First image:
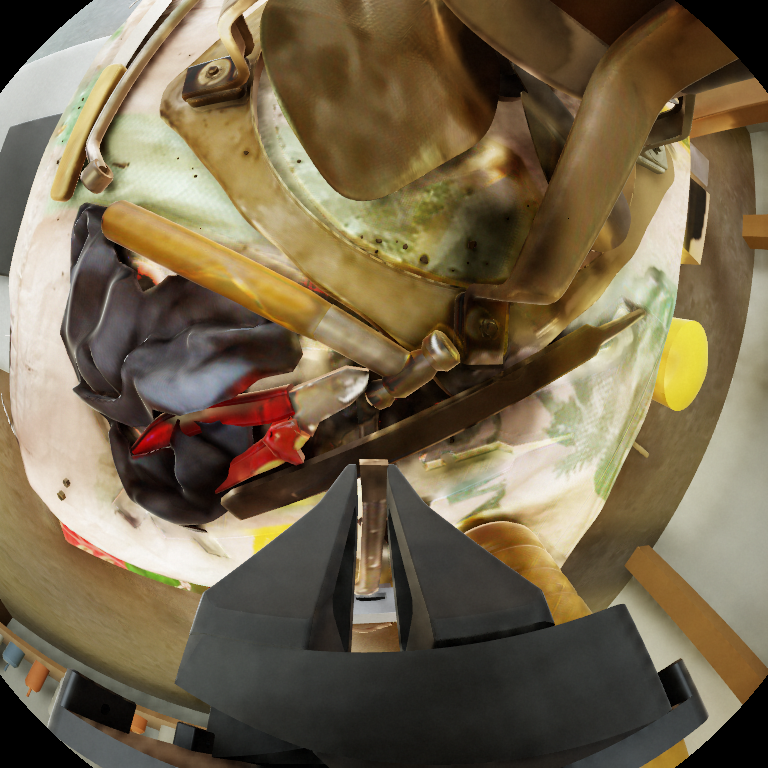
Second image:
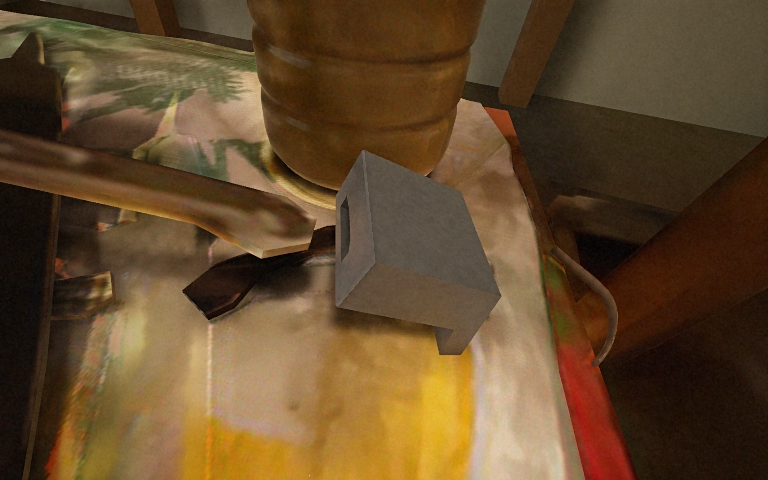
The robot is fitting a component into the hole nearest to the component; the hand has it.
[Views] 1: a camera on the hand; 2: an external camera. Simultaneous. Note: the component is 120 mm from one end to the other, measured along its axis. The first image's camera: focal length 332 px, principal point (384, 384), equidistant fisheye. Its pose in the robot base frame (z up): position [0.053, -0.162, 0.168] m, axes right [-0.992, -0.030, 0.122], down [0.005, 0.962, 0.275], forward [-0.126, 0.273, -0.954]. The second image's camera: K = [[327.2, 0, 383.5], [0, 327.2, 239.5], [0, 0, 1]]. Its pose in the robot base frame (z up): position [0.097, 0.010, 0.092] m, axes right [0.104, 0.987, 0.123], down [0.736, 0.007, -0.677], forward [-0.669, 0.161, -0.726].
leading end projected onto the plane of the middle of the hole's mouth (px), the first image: (363, 596)
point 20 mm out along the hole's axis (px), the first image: (372, 588)
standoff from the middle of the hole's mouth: 7.3 mm

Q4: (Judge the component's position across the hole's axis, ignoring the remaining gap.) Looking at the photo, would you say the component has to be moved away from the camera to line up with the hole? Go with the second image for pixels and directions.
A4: Yes

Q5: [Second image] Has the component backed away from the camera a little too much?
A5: No
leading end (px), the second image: (315, 232)
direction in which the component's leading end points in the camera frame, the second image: [0.91, 0.20, 0.37]
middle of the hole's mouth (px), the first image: (371, 596)
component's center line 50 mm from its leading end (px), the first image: (364, 558)
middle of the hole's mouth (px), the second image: (345, 225)

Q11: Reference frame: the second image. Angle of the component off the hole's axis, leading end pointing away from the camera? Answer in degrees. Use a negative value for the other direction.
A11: -3.4

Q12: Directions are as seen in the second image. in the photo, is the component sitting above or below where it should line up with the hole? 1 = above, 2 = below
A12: 2
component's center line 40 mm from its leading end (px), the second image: (99, 187)
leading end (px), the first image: (363, 593)

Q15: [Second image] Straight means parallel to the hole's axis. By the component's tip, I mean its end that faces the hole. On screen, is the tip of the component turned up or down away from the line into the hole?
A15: up

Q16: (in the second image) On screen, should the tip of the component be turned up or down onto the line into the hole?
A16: down
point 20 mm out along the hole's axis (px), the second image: (262, 200)
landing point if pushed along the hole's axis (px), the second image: (344, 241)
